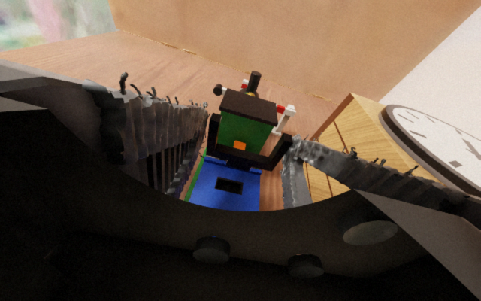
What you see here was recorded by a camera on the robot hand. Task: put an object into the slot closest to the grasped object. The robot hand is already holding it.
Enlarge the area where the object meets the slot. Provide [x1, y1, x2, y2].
[170, 90, 290, 210]
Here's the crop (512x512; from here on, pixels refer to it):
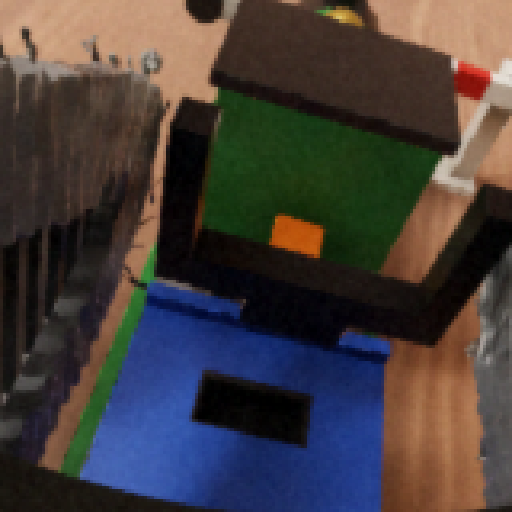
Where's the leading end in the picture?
[288, 324]
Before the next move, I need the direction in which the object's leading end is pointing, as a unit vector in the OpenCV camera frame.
[-0.24, 0.64, 0.72]
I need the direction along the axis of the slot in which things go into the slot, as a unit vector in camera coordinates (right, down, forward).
[-0.25, 0.64, 0.73]
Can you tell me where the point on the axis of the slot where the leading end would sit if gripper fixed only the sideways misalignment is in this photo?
[269, 371]
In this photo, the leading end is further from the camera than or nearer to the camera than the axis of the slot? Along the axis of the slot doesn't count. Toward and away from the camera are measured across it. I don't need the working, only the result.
further
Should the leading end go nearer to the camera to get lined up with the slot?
yes
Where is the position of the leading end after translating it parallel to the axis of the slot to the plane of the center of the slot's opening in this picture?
[272, 362]
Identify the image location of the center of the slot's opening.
[253, 407]
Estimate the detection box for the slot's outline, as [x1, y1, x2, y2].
[196, 374, 307, 442]
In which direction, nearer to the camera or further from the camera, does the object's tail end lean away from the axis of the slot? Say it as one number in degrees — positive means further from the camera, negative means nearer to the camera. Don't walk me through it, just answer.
0
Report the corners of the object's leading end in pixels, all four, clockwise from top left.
[244, 298], [336, 321], [333, 351], [237, 327]
